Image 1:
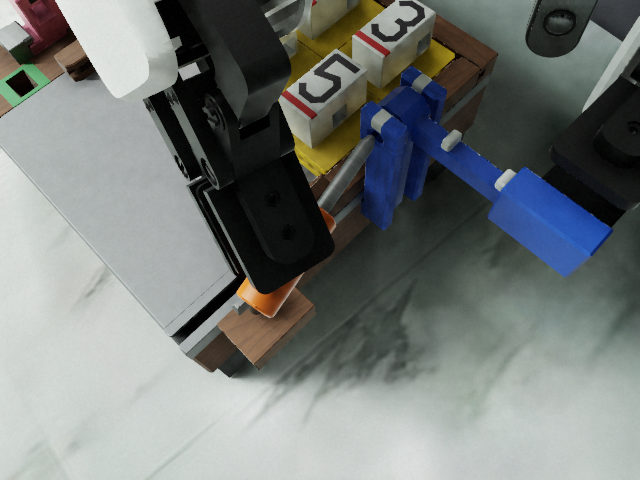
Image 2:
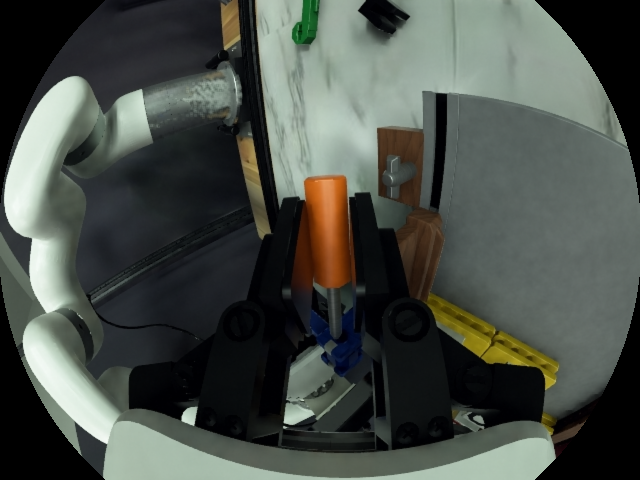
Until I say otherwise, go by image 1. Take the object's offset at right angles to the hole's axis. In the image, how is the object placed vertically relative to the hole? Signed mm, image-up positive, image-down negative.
+1.0 mm

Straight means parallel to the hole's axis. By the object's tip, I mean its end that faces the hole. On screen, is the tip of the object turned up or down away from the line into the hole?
up

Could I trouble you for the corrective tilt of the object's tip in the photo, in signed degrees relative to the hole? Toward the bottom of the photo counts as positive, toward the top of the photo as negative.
+13°

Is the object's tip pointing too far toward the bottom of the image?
No

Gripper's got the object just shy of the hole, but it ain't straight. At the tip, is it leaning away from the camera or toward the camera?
Toward

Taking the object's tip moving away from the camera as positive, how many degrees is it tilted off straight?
-5°

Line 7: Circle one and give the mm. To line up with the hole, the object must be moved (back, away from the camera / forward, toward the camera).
Back, away from the camera, 3.0 mm

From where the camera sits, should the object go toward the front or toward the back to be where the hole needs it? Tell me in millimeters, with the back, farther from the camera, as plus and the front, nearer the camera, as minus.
+3.0 mm
